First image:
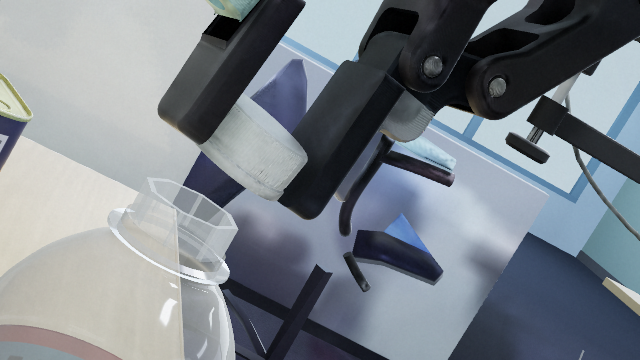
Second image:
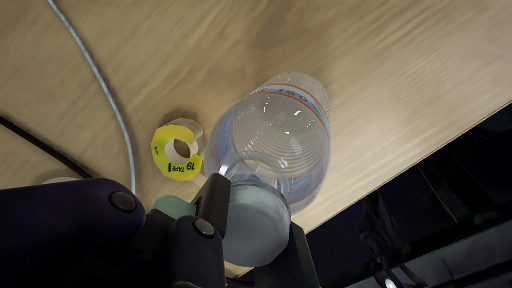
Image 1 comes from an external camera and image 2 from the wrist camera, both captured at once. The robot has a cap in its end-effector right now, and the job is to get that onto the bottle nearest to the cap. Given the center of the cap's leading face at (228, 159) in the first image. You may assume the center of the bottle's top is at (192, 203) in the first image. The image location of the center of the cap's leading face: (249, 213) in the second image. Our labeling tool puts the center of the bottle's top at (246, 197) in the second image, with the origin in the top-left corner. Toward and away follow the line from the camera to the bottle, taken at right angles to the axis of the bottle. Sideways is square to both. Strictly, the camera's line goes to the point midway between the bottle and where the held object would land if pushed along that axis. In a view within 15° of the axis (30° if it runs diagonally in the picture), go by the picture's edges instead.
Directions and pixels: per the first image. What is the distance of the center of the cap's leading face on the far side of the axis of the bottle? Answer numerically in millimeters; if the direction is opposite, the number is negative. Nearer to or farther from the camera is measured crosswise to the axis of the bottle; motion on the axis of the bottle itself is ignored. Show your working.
The first image: leading end at (228, 159), bottle at (192, 203)
The second image: leading end at (249, 213), bottle at (246, 197)
Let g be the gap along the axis, d the offset away from the first image's camera, and s the offset to the right in the first image
s ≈ 2.3 mm
In the first image it looks 12.7 mm out along the axis: 0.97 g + 0.25 d = 12.7
In the second image it looks 4.4 mm out along the axis: 0.48 g - 0.73 d + 0.48 s = 4.4
Solving: g = 12.2 mm, d = 3.5 mm
Final answer: +3.5
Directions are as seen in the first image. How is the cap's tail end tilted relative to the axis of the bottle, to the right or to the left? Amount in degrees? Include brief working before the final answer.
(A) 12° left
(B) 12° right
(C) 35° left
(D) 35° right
Leading end at (228, 159)
10 mm back along its center line: (257, 126)
If it were straight, that would be at (249, 121)
The difference has a component of 8.9 px to the right
At about 4.43 px/mm, that's 8.9 / 4.43 = 2.0 mm
Its tail end leans asin(2.0 / 10) = 12° that way, so its leading end points to the left
Final answer: B
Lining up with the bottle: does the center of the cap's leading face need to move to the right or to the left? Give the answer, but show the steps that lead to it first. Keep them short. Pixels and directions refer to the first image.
Leading end at (228, 159), bottle at (192, 203)
Gap along the axis ≈ 12.2 mm
Pushed straight on, it lands at (203, 204)
Its miss has a component of 10.3 px to the right
Scale that way ≈ 4.4 px/mm
Offset = 10.3 / 4.4 = 2.3 mm
Final answer: left
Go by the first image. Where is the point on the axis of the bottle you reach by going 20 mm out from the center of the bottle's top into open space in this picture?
(234, 127)
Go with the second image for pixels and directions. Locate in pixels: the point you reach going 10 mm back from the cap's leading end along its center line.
(246, 232)
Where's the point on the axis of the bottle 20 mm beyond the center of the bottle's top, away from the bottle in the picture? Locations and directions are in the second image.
(232, 222)
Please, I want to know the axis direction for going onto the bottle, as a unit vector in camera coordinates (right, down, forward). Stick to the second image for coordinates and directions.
[0.20, -0.29, 0.94]
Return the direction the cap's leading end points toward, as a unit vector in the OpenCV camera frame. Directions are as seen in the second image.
[0.09, -0.45, 0.89]
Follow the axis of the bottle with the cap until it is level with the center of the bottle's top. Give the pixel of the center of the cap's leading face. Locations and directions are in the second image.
(256, 198)
